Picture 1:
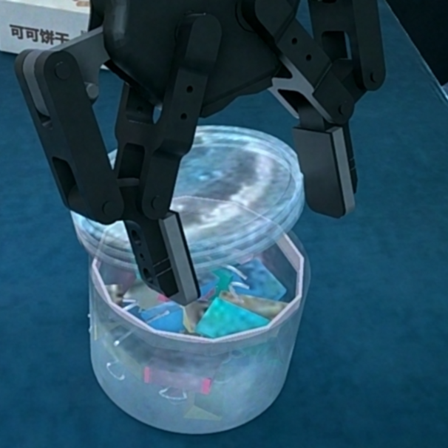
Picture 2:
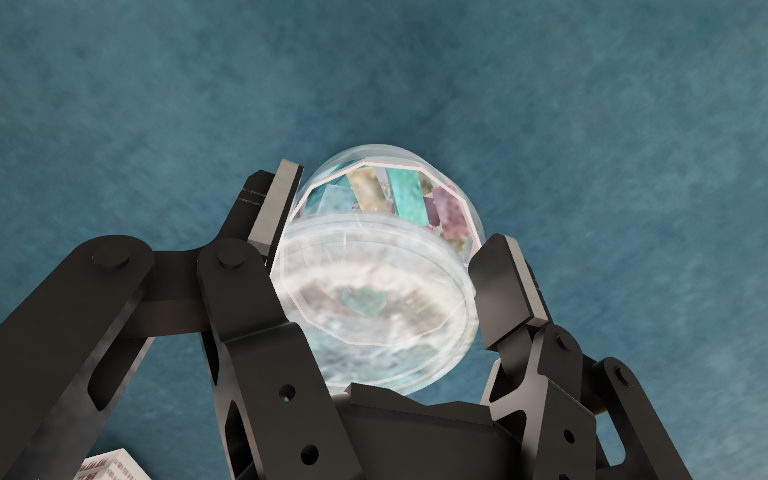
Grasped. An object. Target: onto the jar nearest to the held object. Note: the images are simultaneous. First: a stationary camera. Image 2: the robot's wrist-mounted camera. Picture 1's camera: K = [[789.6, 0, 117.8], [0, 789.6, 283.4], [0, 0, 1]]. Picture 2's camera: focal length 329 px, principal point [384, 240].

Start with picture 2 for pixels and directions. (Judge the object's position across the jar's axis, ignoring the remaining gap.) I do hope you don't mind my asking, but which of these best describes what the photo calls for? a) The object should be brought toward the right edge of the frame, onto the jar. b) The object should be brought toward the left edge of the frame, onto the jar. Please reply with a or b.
a
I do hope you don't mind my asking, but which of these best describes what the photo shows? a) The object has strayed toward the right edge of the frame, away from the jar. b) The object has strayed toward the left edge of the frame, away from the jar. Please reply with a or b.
b
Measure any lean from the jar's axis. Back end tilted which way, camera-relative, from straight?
Away from the camera.
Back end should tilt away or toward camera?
toward
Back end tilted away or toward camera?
away
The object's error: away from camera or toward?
Away from the camera.
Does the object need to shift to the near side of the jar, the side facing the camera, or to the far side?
near
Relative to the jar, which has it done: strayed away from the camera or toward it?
away
